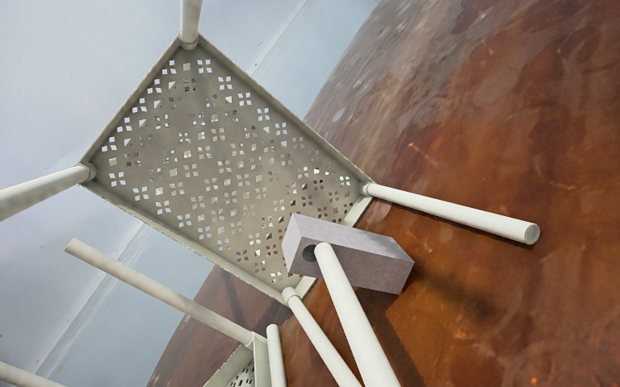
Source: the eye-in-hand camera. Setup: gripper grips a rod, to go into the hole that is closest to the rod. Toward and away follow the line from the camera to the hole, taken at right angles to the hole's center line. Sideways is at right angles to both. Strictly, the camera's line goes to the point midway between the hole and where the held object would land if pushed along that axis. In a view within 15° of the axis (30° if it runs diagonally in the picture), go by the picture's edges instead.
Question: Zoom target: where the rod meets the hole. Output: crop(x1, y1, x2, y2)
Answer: crop(290, 210, 390, 310)
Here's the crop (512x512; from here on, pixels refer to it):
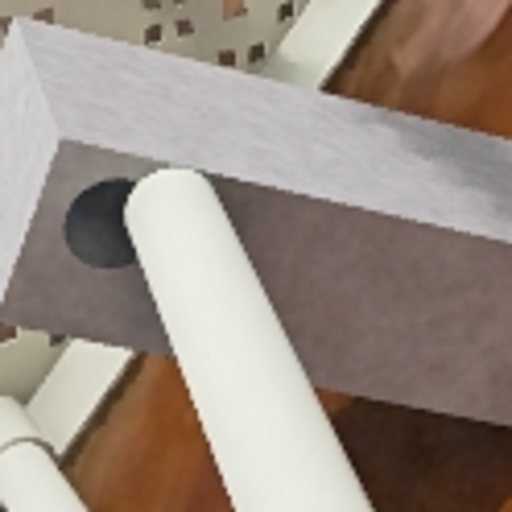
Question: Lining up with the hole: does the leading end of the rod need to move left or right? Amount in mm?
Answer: Left, 9.7 mm
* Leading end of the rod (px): [171, 210]
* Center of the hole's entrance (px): [113, 224]
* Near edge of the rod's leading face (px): [155, 171]
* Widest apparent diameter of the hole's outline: 101 px
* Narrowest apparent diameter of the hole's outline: 87 px
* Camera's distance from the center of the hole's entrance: 30.2 cm
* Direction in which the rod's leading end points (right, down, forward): [-0.17, -0.32, 0.93]
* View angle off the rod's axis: 30°
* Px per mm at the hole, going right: 6.1
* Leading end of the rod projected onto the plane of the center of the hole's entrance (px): [171, 209]
